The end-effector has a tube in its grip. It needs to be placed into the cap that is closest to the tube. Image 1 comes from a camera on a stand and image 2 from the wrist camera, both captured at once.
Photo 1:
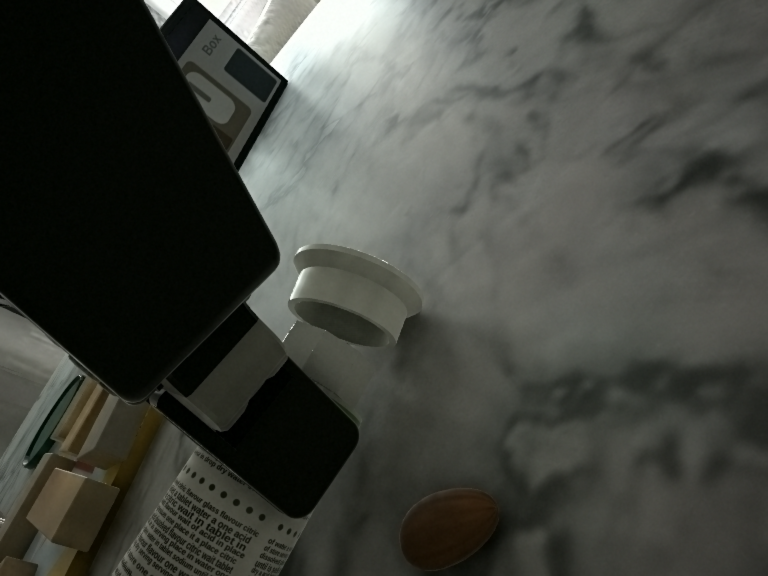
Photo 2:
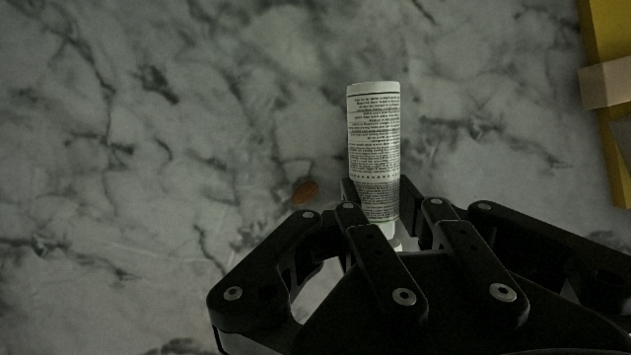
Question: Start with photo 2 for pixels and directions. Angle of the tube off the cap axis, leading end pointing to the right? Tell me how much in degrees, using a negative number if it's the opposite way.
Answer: -6
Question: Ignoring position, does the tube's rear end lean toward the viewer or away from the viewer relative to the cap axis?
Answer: toward
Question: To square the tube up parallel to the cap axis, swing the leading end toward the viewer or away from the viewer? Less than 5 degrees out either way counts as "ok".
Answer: toward
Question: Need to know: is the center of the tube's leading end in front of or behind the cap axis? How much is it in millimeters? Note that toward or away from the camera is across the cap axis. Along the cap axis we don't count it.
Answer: 0.2 mm in front
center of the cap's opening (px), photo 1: (341, 325)
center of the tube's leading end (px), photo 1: (332, 348)
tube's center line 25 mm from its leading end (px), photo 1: (276, 441)
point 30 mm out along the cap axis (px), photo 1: (294, 443)
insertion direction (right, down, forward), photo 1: [0.32, -0.87, 0.37]
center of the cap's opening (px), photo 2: (377, 243)
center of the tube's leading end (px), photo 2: (375, 233)
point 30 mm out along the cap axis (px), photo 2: (371, 195)
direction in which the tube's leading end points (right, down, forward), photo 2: [0.06, 0.97, 0.22]
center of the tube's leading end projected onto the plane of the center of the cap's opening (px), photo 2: (376, 243)
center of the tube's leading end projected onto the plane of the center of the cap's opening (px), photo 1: (342, 325)
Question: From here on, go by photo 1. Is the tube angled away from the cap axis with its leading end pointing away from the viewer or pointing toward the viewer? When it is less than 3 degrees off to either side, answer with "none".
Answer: none
